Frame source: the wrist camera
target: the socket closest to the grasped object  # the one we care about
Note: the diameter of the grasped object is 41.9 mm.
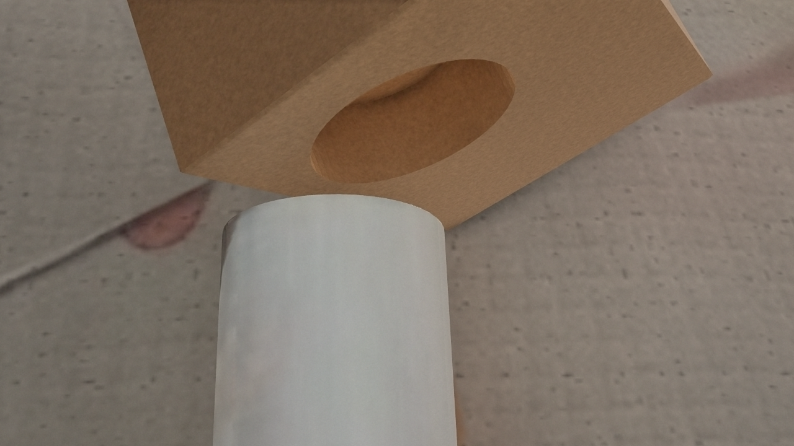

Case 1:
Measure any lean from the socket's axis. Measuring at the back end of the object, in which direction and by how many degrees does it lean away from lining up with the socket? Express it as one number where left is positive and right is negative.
+19°
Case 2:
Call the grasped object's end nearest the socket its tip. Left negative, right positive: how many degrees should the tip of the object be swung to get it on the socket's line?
-19°
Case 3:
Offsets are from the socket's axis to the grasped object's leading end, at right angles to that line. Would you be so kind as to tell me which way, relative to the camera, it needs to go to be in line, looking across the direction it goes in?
Away from the camera
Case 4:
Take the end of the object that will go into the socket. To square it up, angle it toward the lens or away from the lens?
Toward the lens
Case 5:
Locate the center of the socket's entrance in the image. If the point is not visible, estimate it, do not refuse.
[414, 127]
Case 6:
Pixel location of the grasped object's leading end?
[334, 236]
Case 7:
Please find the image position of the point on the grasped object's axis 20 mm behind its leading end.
[335, 339]
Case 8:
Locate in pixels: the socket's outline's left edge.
[313, 168]
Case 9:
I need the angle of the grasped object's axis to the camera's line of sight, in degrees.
70
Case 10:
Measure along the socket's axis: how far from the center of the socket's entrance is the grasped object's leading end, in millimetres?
17.5 mm
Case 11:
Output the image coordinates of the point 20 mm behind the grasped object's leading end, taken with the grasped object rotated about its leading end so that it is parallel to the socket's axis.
[370, 332]
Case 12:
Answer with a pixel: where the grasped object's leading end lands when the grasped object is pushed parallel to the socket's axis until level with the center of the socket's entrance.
[305, 159]
